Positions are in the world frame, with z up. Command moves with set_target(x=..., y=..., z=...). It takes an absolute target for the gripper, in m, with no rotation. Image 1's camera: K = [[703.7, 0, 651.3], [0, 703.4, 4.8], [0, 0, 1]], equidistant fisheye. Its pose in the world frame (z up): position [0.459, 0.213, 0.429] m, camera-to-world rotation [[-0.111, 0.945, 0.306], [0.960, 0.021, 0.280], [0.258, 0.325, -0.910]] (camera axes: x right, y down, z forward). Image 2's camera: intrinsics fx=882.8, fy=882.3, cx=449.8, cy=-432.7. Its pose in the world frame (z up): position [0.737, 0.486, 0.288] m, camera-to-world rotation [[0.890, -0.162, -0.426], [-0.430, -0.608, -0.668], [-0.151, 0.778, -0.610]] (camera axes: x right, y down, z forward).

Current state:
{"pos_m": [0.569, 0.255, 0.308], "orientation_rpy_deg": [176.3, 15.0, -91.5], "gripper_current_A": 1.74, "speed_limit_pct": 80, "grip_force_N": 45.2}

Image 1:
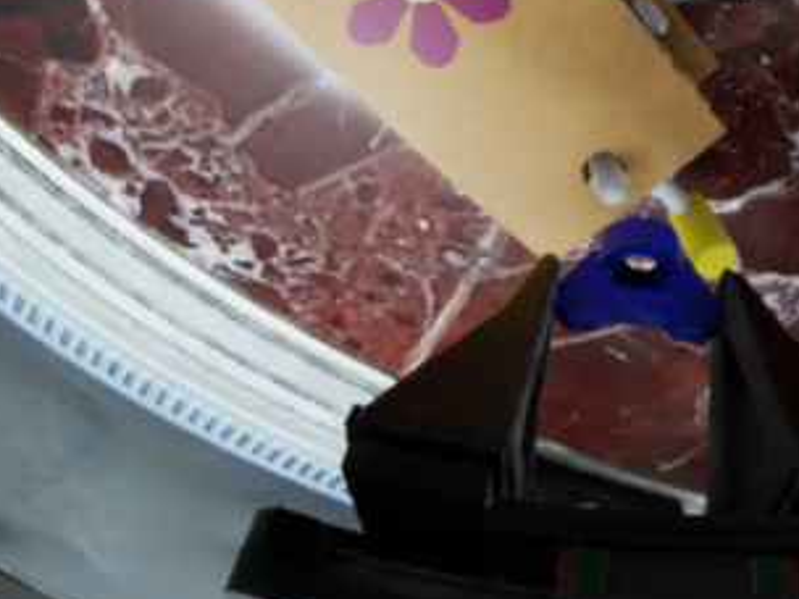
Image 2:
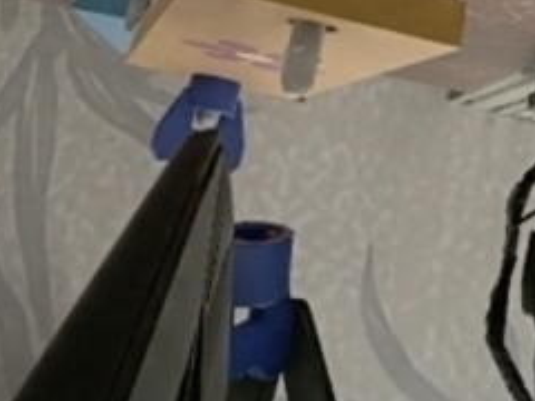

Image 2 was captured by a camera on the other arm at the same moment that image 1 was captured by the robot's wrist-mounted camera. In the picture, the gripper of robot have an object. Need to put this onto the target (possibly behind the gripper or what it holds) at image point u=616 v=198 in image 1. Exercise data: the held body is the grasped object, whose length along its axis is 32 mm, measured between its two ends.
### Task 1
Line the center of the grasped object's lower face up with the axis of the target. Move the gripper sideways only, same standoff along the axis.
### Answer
set_target(x=0.573, y=0.256, z=0.308)
